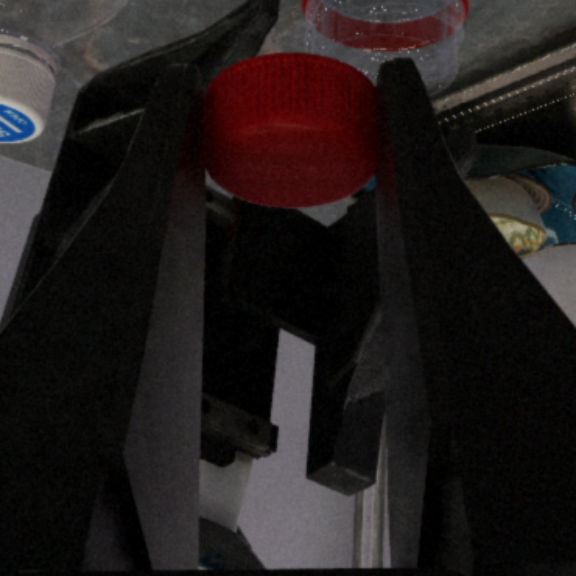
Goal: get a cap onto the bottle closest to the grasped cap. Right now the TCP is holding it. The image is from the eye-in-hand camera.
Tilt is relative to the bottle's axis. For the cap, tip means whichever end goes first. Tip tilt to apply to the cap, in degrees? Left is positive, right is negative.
-3°

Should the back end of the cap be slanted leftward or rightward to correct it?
It should be slanted leftward.

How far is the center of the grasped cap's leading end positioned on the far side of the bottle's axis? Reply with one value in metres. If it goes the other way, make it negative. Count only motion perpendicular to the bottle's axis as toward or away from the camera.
0.003

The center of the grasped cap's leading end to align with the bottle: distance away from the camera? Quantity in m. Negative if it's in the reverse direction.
-0.003

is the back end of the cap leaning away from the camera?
no

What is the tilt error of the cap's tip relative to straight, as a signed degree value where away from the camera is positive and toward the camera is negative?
+6°
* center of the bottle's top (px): (383, 70)
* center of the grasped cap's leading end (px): (292, 104)
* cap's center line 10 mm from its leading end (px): (291, 156)
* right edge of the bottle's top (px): (458, 74)
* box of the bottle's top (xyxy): [310, 31, 456, 104]
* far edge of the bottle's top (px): (378, 104)
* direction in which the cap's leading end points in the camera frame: [-0.01, -0.81, 0.58]
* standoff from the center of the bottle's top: 0.006 m
